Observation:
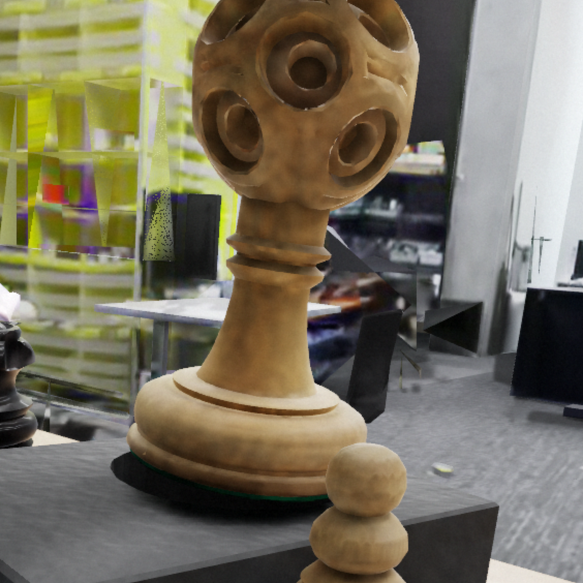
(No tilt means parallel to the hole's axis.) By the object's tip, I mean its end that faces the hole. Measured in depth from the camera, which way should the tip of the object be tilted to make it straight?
Toward the camera

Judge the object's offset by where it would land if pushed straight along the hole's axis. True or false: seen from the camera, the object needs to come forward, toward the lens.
False

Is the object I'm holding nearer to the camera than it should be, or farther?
It's nearer than it should be.

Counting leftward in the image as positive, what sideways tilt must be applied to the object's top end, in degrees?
4°

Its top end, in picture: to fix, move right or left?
left

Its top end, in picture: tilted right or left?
right

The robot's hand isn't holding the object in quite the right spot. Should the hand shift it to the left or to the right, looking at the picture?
It should shift it to the left.

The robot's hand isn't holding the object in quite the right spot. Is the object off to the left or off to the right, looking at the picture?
It's off to the right.
